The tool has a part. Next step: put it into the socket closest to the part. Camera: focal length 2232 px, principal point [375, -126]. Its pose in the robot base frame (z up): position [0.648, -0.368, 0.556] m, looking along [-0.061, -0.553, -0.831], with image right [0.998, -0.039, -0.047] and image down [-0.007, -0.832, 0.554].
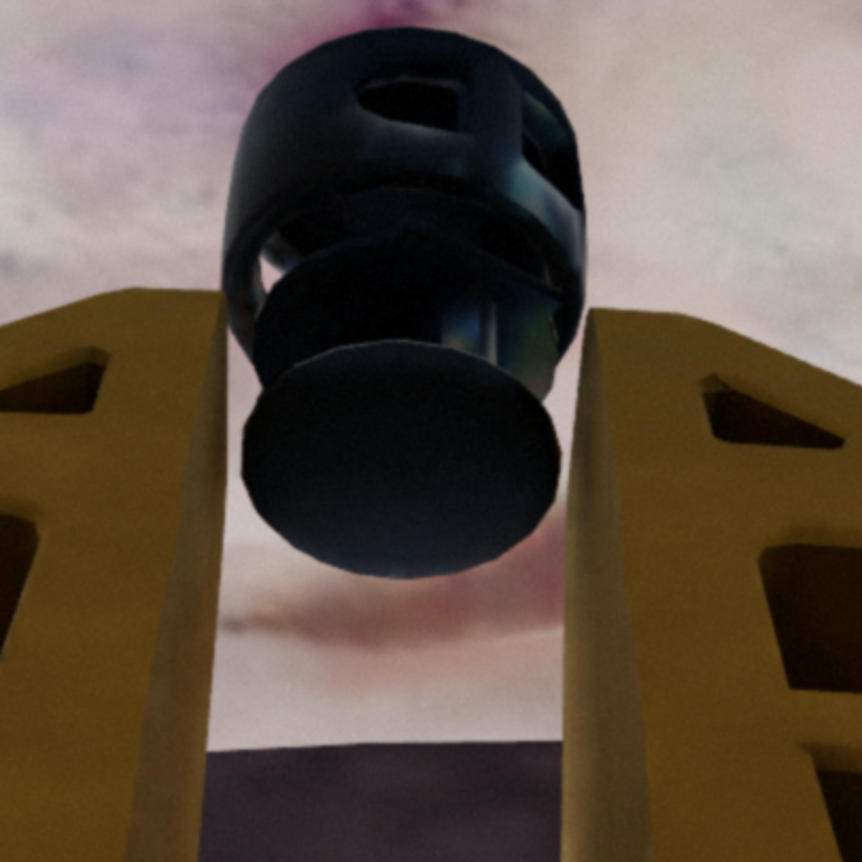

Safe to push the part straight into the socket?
Yes. It's lined up and straight, so slide it straight in.
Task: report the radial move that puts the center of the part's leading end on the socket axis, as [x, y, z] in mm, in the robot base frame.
[-0.2, 0.0, 0.0]
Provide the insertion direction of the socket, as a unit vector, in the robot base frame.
[0.00, 0.00, -1.00]
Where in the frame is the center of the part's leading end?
[405, 341]
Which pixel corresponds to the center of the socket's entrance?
[401, 306]
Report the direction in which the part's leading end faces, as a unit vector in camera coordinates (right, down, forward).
[0.04, -0.57, 0.82]
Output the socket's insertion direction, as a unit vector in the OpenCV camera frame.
[0.05, -0.55, 0.83]
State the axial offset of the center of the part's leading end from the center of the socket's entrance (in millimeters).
2.1
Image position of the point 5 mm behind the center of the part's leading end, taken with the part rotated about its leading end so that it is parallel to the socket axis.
[400, 429]
